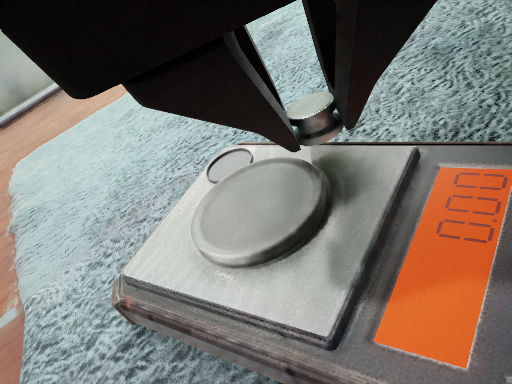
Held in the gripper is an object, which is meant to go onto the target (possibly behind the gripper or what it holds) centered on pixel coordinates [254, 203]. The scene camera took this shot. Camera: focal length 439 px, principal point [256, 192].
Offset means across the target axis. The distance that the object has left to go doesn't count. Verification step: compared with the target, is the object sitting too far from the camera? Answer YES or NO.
YES
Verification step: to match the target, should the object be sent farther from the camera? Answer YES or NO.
NO
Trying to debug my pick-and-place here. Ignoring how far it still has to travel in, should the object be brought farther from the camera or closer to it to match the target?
Closer
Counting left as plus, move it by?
29 mm
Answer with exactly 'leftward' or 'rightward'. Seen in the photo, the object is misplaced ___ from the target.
rightward
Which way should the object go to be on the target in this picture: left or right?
left
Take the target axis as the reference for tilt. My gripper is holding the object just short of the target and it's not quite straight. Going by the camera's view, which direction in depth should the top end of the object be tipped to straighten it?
Toward the camera
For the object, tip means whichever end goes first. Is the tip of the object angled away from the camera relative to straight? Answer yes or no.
no
